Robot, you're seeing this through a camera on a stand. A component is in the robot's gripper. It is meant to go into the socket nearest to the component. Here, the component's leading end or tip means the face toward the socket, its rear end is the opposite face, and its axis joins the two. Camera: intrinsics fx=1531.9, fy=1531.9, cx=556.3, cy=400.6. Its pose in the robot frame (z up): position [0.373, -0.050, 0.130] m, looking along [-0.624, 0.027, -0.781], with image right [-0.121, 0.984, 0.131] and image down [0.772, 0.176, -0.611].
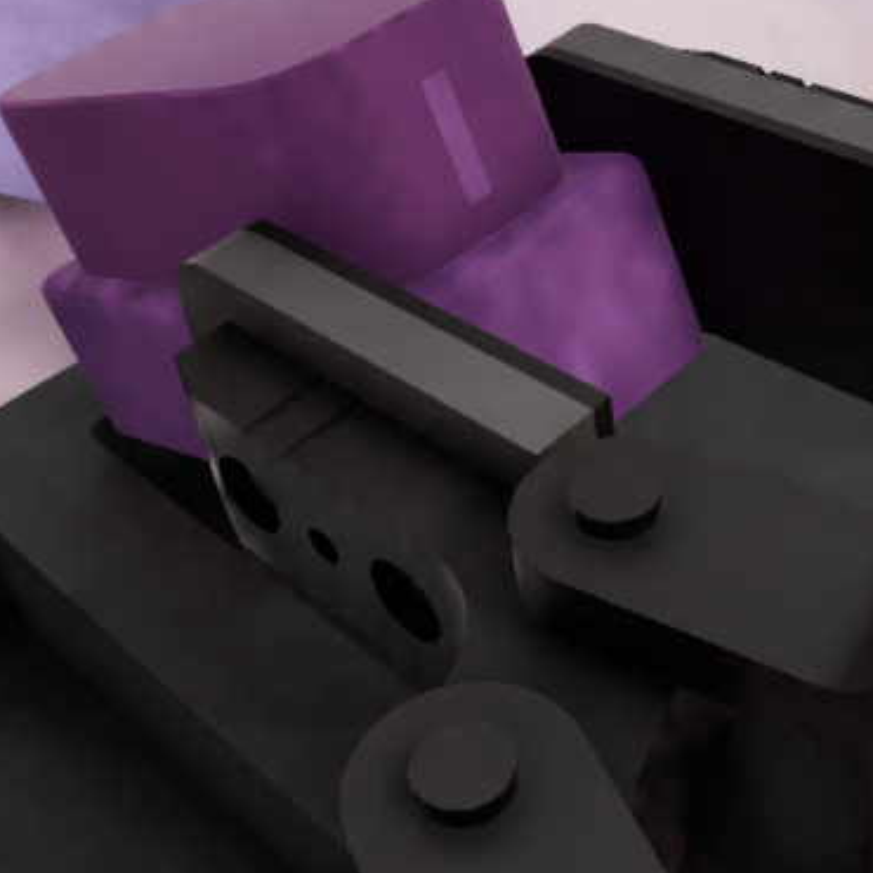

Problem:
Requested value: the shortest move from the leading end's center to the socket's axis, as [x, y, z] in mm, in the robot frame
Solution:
[0.4, 0.5, 0.2]

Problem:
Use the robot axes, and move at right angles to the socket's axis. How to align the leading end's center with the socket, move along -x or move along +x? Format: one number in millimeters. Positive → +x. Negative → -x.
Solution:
0.4

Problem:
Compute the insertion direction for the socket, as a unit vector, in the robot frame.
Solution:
[0.18, 0.25, -0.95]

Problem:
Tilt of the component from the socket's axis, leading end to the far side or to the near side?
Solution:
Near side

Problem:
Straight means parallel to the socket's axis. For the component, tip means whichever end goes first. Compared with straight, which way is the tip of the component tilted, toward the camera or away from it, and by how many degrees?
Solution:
Toward the camera, 15.3°

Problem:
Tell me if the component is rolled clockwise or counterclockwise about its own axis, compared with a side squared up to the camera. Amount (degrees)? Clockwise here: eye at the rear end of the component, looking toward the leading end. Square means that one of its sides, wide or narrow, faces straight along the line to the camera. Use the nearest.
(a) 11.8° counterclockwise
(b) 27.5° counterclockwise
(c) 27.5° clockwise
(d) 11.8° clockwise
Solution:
b

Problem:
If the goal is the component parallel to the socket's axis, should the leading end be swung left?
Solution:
Yes

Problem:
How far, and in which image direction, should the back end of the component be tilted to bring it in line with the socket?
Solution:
10.9° to the right

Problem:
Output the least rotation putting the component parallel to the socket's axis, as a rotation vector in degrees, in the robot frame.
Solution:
[-15, 10, 0]

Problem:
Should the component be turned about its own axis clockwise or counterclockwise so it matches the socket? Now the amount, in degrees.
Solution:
1.4° clockwise

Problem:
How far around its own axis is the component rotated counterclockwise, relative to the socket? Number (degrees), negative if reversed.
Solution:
1.4
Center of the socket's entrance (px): (403, 477)
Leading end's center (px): (380, 392)
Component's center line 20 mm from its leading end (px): (295, 207)
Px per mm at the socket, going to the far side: 6.6
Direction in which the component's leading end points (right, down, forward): [0.34, 0.84, 0.43]
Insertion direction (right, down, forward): [0.10, 0.76, 0.64]
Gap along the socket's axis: 10.9 mm
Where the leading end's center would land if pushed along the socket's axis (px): (399, 474)
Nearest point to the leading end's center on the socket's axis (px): (384, 395)
